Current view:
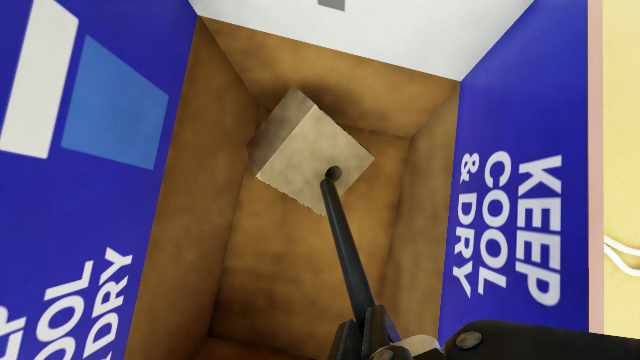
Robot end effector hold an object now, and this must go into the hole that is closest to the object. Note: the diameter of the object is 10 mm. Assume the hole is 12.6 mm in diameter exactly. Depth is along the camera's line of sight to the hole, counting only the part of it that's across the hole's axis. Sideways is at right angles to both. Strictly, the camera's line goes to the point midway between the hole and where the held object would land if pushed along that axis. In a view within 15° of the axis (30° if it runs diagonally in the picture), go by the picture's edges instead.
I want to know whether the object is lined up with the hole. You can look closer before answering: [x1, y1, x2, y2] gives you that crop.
[280, 150, 380, 250]
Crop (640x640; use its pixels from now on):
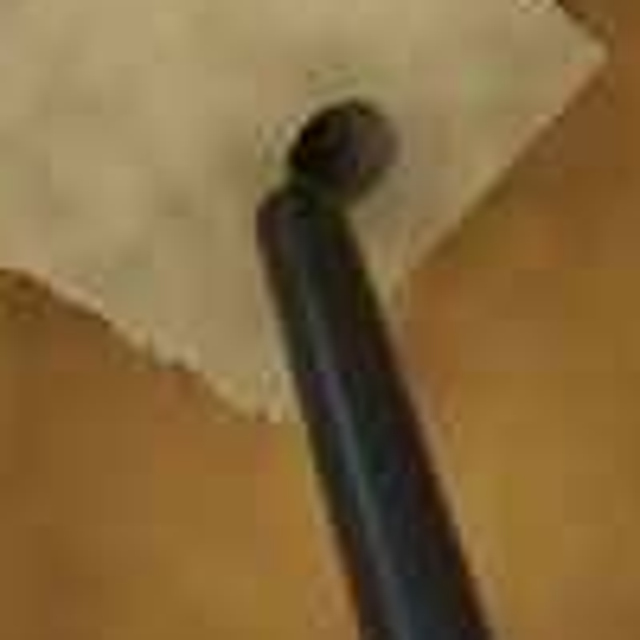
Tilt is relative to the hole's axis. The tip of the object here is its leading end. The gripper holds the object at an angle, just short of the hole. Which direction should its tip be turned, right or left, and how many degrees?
Left, 11 degrees
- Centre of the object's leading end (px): (297, 209)
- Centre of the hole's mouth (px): (343, 155)
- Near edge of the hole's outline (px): (314, 115)
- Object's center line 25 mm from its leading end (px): (345, 369)
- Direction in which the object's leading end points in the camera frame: [-0.16, -0.57, 0.81]
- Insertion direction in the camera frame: [-0.34, -0.49, 0.81]
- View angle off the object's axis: 37 degrees
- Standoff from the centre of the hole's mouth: 7.8 mm
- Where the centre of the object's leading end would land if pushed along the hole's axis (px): (271, 172)
